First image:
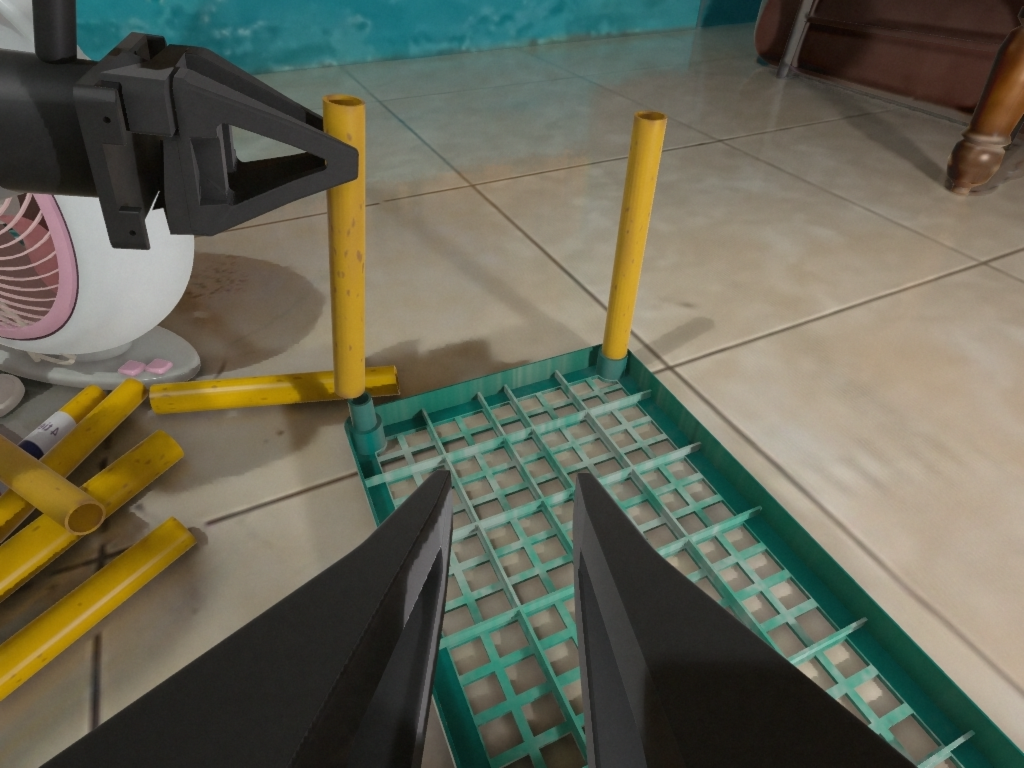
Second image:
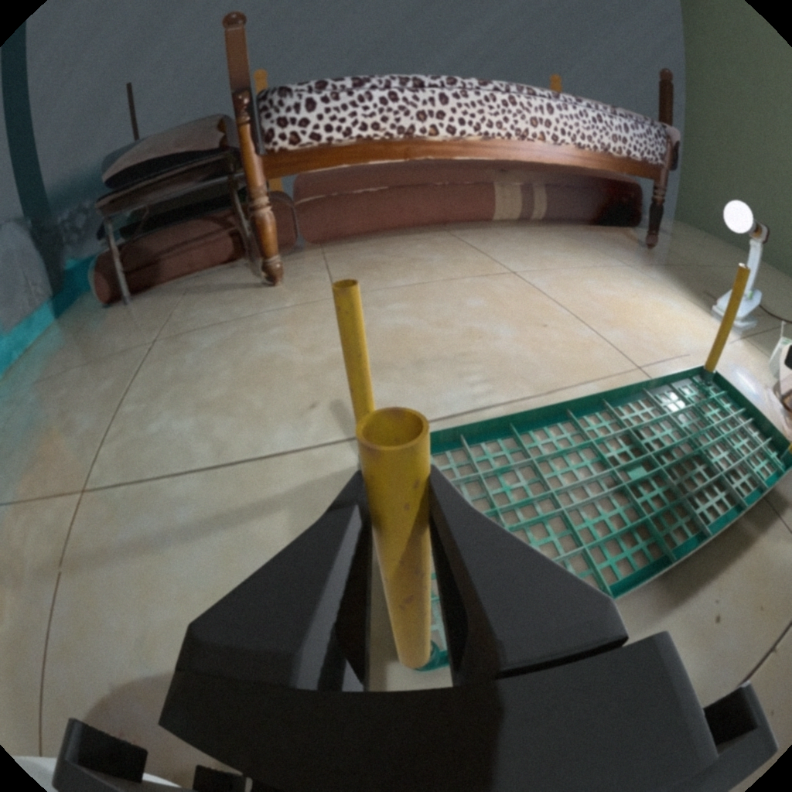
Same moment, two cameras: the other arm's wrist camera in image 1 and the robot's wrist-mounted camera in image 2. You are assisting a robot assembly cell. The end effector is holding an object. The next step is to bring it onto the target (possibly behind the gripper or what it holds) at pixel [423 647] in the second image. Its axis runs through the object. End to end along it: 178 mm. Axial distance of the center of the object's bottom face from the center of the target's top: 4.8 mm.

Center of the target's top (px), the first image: (359, 398)
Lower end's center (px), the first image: (349, 388)
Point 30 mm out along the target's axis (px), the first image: (351, 363)
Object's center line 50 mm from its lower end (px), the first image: (348, 325)
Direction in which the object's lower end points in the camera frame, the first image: [-0.16, 0.77, 0.62]
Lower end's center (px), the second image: (414, 654)
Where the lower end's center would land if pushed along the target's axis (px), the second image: (414, 656)
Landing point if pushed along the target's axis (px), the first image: (350, 394)
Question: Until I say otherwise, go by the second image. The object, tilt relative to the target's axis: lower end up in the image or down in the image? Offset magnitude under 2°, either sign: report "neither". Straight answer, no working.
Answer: Down
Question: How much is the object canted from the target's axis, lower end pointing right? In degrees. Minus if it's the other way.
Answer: 0
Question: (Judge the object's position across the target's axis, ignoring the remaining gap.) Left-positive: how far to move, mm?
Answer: -5.6 mm
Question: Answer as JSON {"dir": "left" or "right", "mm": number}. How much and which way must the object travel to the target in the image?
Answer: {"dir": "right", "mm": 5.6}
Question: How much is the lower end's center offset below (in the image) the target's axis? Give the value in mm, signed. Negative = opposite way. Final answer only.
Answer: 5.5
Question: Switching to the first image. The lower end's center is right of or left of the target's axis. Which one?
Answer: Left
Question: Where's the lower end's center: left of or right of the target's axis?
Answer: Left
